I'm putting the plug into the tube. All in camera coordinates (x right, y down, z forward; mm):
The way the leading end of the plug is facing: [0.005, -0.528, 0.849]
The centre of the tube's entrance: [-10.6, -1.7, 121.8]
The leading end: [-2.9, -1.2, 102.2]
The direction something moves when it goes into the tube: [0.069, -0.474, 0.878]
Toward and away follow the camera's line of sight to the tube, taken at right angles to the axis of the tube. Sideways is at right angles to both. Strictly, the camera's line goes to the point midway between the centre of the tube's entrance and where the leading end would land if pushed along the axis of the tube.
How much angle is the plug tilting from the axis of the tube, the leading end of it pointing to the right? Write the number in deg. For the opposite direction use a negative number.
-4
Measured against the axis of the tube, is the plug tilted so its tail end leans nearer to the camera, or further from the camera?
Further
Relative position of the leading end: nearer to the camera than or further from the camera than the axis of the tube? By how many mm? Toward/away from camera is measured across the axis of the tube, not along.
Nearer, 11 mm
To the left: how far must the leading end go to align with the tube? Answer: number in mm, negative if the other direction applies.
6
